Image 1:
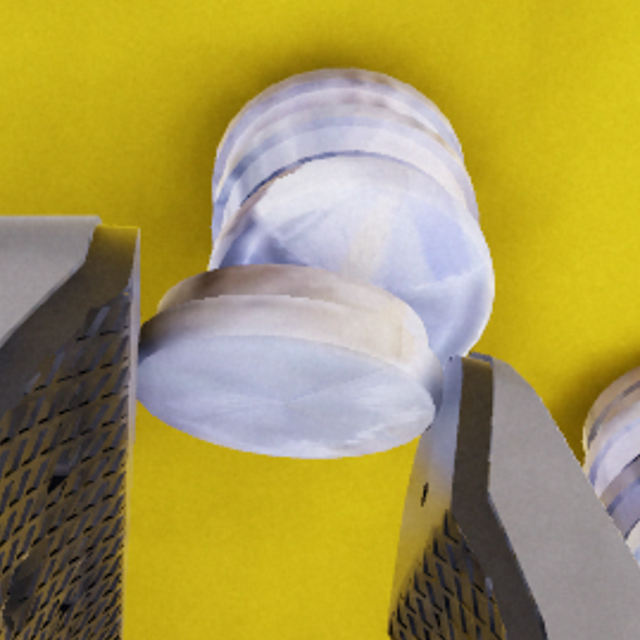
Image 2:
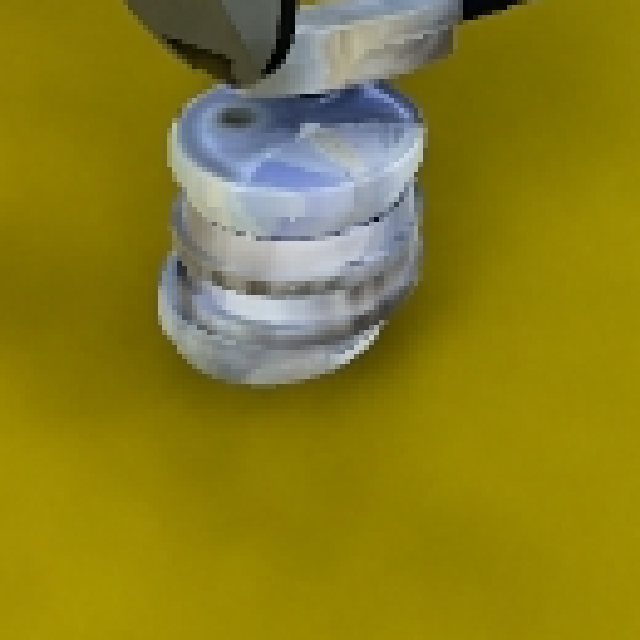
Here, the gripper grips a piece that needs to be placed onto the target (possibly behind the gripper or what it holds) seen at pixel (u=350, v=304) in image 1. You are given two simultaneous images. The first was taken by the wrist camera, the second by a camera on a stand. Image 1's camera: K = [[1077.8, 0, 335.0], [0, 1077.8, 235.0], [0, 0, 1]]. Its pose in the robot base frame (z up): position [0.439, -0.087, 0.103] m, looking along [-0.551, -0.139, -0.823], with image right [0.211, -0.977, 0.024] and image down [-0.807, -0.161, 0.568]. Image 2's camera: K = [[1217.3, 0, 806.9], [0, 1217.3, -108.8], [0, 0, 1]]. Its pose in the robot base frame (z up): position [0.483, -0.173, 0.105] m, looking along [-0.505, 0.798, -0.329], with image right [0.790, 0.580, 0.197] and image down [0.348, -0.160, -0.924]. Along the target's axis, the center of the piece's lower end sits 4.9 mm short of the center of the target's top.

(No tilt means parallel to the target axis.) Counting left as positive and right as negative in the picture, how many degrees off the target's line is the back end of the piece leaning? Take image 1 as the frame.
6°
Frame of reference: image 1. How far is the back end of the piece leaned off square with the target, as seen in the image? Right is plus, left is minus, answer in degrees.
-6°
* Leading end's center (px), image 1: (291, 332)
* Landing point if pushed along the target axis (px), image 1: (291, 297)
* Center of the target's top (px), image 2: (303, 122)
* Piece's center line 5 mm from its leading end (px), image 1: (285, 386)
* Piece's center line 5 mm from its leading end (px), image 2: (341, 24)
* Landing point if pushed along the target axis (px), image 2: (345, 106)
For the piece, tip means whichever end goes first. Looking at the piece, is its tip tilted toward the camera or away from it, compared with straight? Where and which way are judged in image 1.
toward
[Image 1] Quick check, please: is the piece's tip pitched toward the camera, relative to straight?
Yes
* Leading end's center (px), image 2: (348, 68)
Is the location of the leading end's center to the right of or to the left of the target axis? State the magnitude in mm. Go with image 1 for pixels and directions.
Left, 5 mm
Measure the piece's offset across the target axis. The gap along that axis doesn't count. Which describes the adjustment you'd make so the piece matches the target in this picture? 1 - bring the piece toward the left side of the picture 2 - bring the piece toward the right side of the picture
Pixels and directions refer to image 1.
2
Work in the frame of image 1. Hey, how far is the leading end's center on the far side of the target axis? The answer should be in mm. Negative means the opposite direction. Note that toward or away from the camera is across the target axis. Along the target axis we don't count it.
-1
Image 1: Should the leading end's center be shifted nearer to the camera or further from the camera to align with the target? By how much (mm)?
Further, 1 mm
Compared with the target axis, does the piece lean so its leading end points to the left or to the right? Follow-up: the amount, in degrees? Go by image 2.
Right, 13 degrees
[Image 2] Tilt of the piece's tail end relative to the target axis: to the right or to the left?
Left
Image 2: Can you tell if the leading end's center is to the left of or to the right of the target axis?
Right
